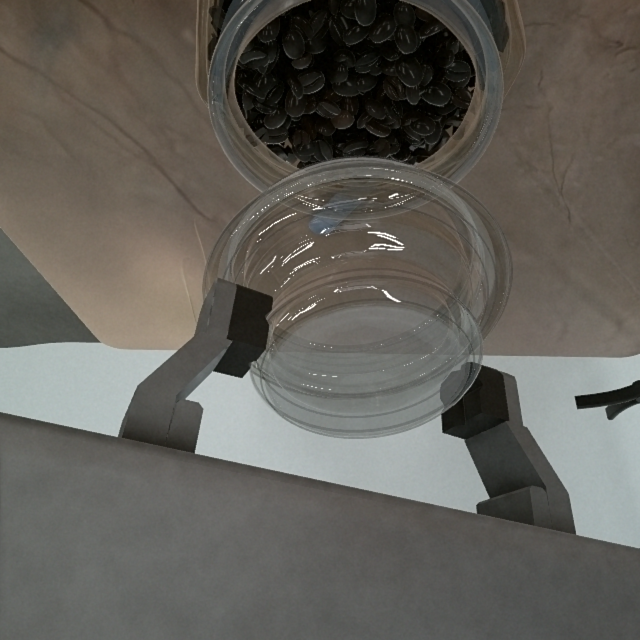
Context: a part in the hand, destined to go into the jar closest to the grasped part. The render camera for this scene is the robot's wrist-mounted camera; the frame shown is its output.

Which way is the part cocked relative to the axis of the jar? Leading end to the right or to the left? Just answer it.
left
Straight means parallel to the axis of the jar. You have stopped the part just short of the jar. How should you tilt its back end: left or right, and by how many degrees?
Left, 6°
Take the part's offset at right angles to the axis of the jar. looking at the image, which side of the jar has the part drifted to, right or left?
right
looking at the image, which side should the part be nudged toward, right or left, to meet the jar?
left
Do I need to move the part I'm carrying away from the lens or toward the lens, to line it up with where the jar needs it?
I need to move it toward the lens.
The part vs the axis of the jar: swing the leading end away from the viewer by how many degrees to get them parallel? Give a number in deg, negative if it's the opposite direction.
-15
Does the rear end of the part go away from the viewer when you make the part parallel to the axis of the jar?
yes
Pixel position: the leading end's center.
(352, 268)
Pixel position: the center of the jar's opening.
(352, 126)
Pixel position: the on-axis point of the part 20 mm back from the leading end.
(358, 309)
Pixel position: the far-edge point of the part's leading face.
(352, 351)
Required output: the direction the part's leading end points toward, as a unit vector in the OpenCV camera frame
[-0.04, -0.69, 0.72]
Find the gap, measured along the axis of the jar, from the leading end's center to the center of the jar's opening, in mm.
40.8 mm
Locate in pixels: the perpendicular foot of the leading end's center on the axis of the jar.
(349, 219)
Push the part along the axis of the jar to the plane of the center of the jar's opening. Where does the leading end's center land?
(354, 179)
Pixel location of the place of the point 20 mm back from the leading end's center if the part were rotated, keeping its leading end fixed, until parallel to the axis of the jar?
(351, 320)
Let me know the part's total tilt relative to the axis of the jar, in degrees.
16°
